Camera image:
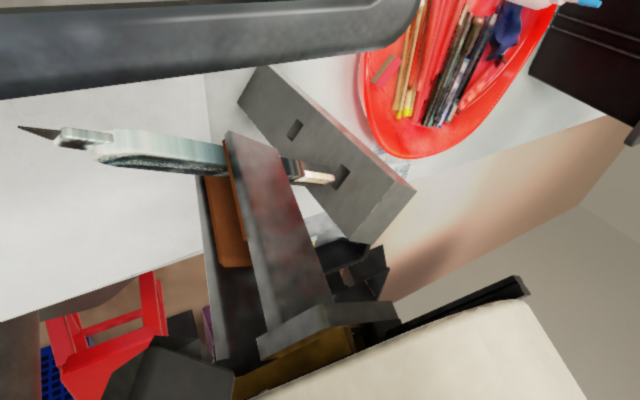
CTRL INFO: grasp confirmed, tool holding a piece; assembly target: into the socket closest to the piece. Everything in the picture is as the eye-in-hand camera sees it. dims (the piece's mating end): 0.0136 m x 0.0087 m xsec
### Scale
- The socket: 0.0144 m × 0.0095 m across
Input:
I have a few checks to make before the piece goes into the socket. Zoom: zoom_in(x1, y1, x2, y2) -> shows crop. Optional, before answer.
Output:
zoom_in(270, 130, 370, 230)
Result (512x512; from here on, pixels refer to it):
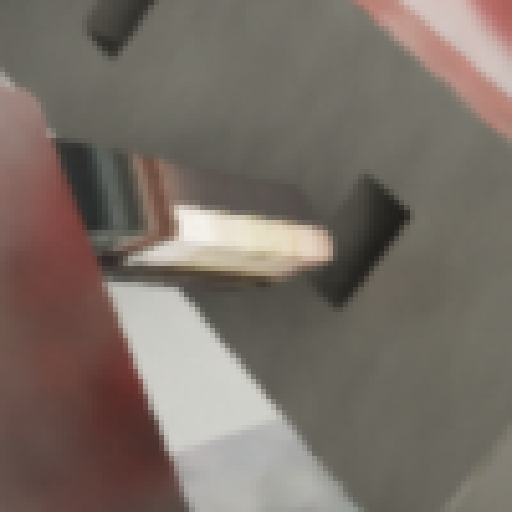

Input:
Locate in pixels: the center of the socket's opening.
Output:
(353, 241)

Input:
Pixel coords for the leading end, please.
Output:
(283, 245)

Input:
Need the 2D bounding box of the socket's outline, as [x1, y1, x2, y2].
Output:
[296, 168, 413, 314]

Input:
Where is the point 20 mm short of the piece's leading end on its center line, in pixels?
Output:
(178, 229)

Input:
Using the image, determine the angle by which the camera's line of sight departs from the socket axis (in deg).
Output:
41

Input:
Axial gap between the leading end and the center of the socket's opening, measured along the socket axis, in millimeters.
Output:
2.2 mm

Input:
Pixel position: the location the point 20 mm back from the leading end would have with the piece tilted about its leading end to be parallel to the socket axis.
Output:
(166, 203)

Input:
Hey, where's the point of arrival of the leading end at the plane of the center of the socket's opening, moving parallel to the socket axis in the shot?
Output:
(295, 249)

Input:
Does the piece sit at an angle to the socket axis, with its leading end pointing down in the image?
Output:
No

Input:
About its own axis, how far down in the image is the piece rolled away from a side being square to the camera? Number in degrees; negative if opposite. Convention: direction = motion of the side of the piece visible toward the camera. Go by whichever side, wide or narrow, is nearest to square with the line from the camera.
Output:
-26

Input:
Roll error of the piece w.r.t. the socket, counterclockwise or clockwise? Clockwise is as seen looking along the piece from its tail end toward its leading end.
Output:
Clockwise

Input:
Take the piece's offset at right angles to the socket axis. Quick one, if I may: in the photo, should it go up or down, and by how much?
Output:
Up, 3.2 mm

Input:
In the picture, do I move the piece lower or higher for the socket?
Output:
Move it higher in the picture.

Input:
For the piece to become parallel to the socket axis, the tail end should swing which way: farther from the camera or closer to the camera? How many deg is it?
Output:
8° farther

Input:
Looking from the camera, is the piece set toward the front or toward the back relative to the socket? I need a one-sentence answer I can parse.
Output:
It is set toward the back.

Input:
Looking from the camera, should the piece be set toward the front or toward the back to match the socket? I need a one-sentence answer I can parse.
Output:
It should be set toward the front.
